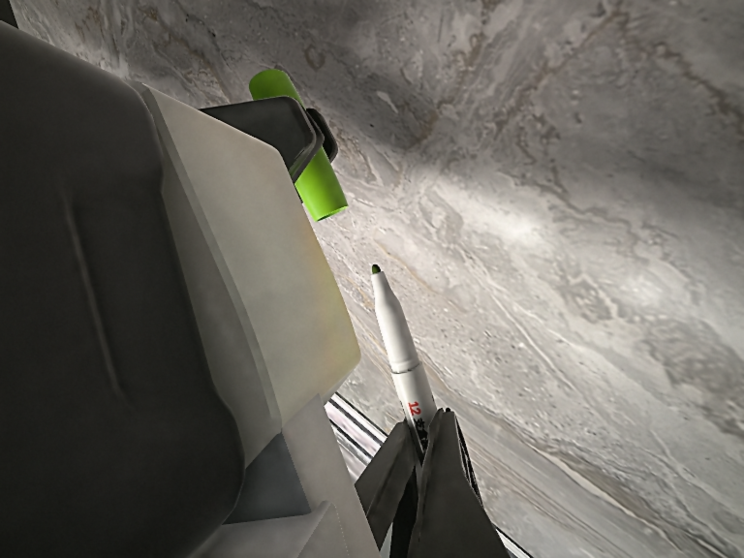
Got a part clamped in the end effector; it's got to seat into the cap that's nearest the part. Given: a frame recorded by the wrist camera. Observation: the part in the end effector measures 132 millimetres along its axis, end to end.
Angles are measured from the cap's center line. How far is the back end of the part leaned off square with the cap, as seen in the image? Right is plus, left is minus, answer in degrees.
-8°
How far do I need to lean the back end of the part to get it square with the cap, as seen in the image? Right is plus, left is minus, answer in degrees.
8°
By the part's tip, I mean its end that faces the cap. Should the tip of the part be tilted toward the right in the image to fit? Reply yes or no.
no
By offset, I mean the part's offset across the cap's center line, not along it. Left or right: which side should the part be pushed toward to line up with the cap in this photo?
left
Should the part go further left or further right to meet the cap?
left
